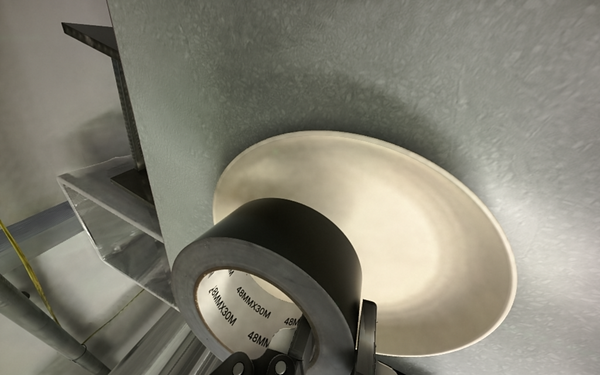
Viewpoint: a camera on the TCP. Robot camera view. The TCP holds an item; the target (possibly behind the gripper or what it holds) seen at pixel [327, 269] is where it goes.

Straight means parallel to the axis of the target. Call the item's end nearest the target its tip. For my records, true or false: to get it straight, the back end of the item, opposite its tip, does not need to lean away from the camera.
False

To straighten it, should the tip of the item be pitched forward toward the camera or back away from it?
The tip should be pitched forward toward the camera.

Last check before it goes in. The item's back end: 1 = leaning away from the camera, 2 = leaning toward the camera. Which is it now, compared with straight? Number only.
2

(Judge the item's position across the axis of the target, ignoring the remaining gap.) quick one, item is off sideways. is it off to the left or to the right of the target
to the left

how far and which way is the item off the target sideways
33 mm left

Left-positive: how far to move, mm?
-33 mm

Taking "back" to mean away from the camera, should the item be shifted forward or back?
back

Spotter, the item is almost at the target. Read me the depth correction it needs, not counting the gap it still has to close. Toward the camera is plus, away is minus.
-16 mm

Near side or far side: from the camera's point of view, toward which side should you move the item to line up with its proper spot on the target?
Far side
